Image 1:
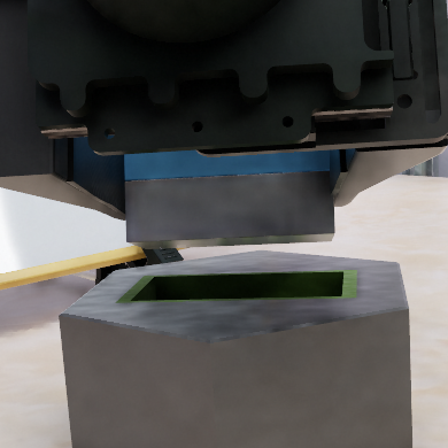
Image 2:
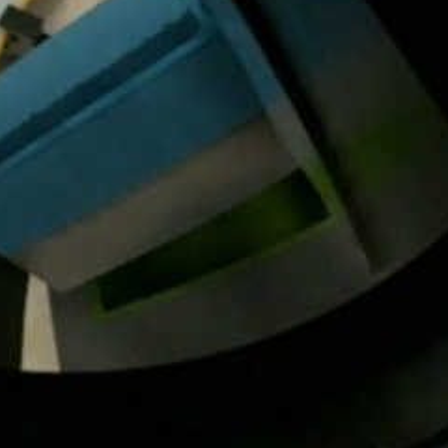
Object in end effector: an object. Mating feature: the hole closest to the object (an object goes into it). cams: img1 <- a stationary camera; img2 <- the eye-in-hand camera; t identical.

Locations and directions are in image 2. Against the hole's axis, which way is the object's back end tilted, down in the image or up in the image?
up

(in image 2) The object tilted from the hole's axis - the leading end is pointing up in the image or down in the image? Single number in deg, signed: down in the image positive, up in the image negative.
15

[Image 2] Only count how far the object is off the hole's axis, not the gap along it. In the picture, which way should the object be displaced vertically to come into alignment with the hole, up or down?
Down

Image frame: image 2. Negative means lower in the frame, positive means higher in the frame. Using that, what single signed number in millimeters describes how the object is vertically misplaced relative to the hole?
+4 mm

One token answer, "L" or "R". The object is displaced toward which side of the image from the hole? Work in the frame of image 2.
L

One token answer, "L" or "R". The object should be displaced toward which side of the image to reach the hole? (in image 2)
R

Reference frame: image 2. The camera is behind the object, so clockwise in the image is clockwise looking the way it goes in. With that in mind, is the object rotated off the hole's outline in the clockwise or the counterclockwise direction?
It's rotated off in the counterclockwise direction.

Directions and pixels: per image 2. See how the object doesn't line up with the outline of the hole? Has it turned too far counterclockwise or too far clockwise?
counterclockwise

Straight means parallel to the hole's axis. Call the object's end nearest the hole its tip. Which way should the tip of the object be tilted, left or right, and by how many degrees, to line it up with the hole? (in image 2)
Left, 4 degrees

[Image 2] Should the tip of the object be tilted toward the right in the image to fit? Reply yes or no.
no
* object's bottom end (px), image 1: (233, 242)
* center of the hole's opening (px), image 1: (240, 285)
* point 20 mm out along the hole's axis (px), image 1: (237, 223)
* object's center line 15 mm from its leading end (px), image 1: (231, 195)
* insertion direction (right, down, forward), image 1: [0.07, 0.98, 0.18]
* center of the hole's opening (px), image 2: (193, 216)
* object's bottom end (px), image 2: (159, 189)
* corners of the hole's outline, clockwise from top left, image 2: (84, 211), (279, 111), (331, 216), (103, 312)
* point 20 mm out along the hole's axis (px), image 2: (159, 192)
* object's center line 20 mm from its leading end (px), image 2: (113, 140)
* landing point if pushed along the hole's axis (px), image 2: (182, 205)
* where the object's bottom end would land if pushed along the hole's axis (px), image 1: (236, 282)
